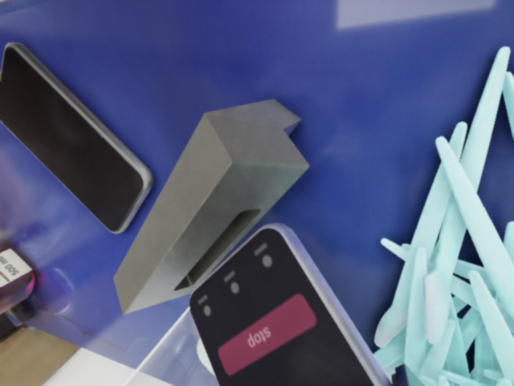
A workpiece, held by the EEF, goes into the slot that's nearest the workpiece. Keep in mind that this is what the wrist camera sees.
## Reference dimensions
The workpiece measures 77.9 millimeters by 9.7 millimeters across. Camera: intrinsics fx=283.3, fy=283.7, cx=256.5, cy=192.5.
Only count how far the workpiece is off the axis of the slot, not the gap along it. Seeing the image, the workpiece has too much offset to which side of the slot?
The right
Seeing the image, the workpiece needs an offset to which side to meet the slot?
The left
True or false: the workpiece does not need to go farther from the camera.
False
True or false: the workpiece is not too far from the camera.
True
